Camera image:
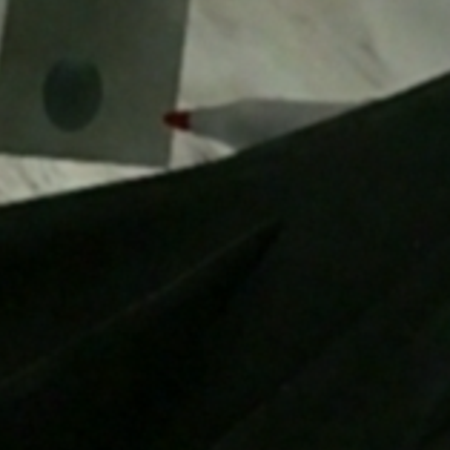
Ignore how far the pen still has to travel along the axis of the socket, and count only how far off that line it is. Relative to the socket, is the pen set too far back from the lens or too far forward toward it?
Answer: Too far back from the lens, 6.0 mm.
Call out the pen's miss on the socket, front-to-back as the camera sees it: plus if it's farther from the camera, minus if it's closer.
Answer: +6.0 mm
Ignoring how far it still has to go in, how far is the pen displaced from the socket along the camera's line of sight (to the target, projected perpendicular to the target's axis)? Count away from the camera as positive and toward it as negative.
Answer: +6.0 mm
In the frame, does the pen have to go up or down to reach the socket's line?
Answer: It has to go up in the frame.
